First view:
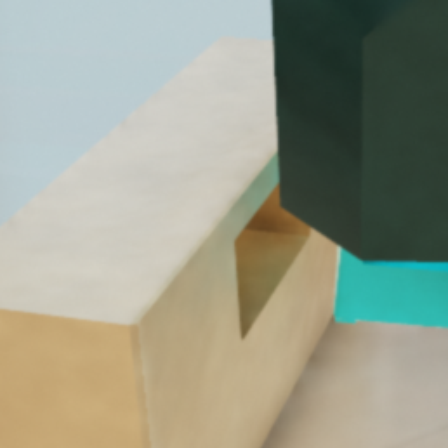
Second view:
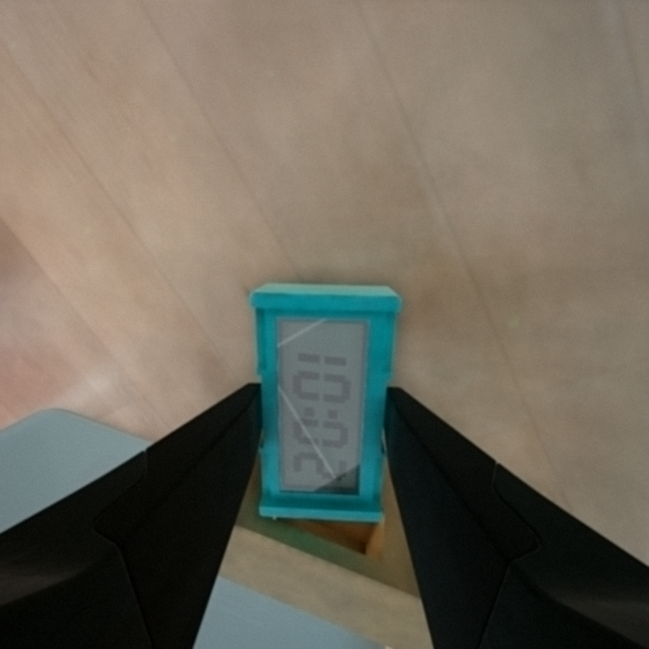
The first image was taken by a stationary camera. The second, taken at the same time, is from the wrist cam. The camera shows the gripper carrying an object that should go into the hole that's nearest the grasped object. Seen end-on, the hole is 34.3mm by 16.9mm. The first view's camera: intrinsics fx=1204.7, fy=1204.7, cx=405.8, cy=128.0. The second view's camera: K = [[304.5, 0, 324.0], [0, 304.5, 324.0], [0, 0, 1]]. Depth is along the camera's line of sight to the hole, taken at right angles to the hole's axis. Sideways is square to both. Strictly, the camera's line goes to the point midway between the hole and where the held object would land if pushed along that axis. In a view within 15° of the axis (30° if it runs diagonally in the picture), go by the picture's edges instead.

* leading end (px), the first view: [341, 213]
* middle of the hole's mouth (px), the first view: [276, 237]
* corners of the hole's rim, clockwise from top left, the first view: [307, 145], [310, 235], [241, 342], [234, 240]
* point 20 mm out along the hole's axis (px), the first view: [400, 251]
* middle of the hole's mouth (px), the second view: [332, 513]
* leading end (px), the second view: [321, 495]
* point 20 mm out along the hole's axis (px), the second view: [349, 470]
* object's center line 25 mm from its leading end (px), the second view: [323, 422]
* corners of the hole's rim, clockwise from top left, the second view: [289, 472], [384, 508], [383, 562], [272, 518]
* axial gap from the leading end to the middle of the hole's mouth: 9 mm
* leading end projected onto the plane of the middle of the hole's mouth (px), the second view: [314, 514]
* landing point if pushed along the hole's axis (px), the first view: [286, 208]
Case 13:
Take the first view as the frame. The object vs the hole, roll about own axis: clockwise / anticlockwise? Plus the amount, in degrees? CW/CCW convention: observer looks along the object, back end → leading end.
9° anticlockwise
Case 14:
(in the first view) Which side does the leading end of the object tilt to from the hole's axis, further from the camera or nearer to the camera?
nearer
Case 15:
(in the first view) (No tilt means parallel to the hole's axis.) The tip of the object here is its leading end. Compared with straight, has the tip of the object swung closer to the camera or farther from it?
closer
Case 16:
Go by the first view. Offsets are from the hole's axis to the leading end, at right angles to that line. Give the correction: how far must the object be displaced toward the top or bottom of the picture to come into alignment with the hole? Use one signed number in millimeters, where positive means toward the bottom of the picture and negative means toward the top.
+5 mm
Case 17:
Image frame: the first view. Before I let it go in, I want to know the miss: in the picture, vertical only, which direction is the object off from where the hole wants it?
Up
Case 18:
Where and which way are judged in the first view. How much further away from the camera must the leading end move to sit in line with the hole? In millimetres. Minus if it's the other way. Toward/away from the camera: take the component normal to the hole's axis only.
-3
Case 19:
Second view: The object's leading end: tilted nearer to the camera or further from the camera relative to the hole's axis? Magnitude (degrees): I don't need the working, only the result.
5° nearer
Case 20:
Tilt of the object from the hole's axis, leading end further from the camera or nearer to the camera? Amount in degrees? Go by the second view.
5° nearer
